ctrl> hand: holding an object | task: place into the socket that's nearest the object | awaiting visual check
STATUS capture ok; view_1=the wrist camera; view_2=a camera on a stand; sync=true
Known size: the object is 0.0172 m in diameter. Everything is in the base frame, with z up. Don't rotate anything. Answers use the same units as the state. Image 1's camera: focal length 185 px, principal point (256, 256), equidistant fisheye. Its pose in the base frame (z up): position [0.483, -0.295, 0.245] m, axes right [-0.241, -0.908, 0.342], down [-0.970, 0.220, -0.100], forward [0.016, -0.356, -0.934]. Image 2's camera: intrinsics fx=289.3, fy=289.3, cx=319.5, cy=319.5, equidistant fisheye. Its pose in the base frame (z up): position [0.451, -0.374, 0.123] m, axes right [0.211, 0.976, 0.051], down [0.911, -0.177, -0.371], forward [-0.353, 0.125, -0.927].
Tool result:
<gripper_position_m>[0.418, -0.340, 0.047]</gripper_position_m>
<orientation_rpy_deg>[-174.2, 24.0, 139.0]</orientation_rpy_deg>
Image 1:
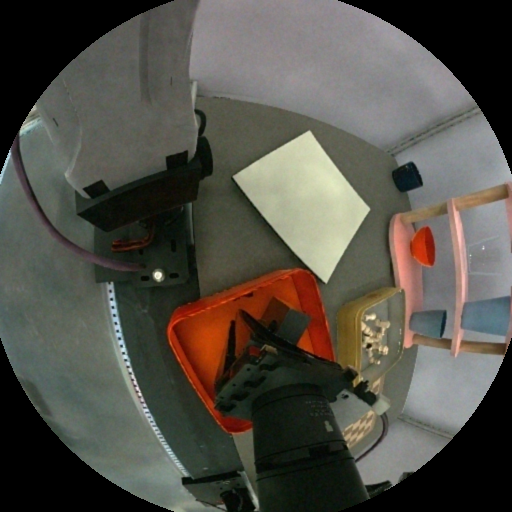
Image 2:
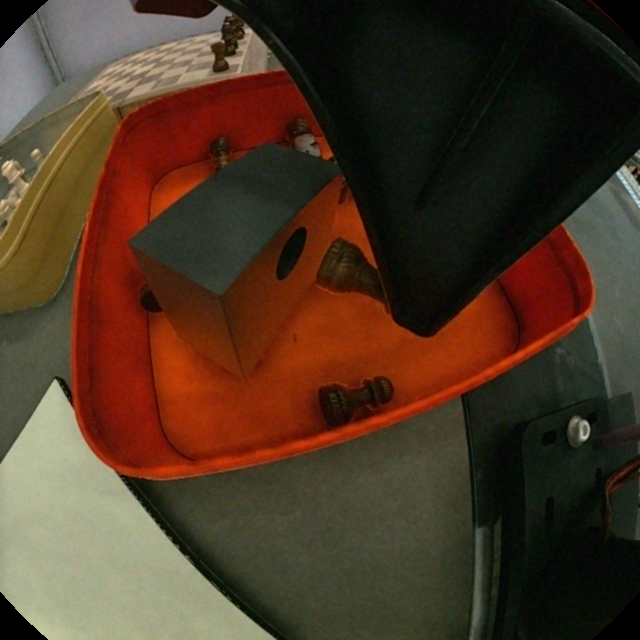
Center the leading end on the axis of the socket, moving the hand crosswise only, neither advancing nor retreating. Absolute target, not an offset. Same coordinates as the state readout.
[0.421, -0.343, 0.049]
